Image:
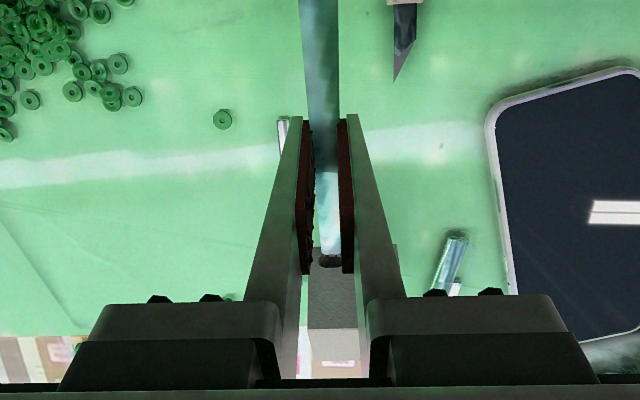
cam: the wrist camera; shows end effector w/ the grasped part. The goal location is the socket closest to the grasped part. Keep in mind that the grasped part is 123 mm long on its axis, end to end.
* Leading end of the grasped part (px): (331, 251)
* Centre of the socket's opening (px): (331, 260)
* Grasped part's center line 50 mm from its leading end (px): (327, 177)
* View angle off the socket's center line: 28°
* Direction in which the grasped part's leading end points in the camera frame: [0.05, 0.60, 0.80]
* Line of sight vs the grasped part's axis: 30°
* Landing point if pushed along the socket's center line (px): (331, 255)
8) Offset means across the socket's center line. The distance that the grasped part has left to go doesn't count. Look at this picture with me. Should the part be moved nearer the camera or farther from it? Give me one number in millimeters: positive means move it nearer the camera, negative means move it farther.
+3 mm
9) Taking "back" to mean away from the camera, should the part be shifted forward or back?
forward
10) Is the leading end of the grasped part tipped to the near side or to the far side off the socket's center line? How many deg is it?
0°
